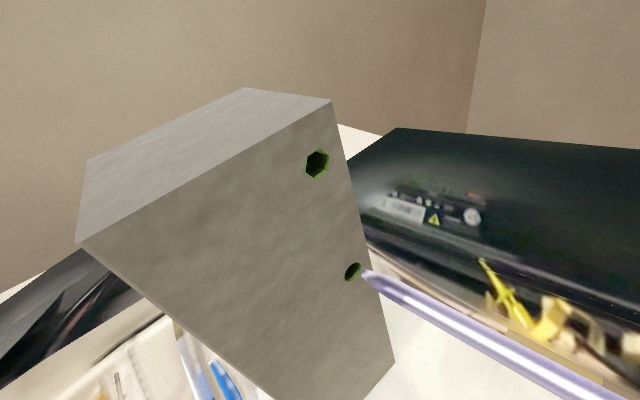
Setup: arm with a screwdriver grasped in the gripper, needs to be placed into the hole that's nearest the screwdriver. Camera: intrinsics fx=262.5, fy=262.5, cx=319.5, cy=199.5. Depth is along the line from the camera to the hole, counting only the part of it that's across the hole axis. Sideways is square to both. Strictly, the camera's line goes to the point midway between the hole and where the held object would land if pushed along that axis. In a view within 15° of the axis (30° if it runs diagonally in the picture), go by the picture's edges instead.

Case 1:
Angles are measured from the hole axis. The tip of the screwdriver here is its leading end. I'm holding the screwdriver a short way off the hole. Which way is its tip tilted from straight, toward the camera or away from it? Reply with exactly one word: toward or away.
toward
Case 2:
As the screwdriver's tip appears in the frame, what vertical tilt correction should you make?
Tip tilted up
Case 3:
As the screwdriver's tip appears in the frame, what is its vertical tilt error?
Tip tilted down
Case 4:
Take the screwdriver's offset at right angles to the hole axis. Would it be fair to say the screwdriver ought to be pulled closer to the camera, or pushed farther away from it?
pushed
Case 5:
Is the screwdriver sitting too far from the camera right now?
No
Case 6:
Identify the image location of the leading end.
(363, 272)
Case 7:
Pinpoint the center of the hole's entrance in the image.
(352, 272)
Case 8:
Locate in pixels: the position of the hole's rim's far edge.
(357, 275)
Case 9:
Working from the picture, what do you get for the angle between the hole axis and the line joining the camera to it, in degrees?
59
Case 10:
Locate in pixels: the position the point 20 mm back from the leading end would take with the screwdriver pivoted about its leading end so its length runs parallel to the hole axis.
(427, 323)
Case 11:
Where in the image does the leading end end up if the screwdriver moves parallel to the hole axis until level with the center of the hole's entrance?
(350, 262)
